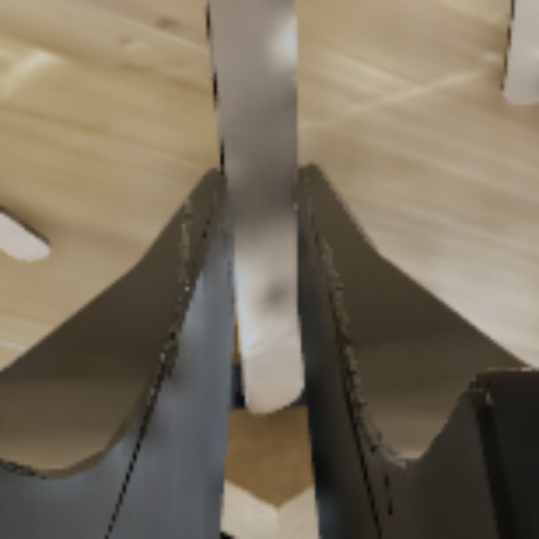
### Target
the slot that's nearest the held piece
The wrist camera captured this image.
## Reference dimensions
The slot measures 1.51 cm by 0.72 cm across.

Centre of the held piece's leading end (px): (275, 405)
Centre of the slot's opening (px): (274, 384)
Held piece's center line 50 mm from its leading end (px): (265, 246)
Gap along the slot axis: 8.5 mm
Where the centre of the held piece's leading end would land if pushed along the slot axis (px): (276, 425)
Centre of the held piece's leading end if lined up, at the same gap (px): (273, 365)

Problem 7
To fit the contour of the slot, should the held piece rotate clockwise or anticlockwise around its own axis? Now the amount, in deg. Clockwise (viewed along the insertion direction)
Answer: Clockwise, 19°

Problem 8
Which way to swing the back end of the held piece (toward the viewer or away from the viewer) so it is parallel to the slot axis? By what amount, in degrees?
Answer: Toward, 3°

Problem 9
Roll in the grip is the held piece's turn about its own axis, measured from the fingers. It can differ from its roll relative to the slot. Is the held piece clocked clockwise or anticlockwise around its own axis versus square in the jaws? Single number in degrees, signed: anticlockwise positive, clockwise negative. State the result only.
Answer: 19

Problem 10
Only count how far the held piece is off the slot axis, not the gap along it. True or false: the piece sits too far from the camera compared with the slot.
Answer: False

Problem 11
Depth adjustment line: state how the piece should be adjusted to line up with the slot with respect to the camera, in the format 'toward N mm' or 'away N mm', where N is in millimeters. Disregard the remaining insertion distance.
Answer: away 7.0 mm
